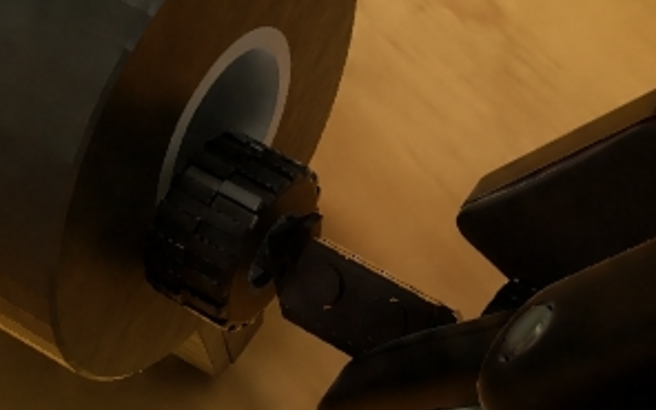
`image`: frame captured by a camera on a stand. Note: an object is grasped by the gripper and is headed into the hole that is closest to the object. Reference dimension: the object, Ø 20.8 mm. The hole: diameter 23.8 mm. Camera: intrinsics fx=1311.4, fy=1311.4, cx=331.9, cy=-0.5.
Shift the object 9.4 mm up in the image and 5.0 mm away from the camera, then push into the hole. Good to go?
Yes. It's already straight, so go ahead.
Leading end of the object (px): (195, 208)
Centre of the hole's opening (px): (227, 136)
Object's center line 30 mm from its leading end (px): (414, 329)
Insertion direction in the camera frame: [-0.86, -0.36, 0.36]
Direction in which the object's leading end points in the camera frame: [-0.84, -0.38, 0.39]
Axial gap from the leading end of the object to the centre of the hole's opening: 2.5 mm
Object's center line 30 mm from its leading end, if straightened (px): (418, 323)
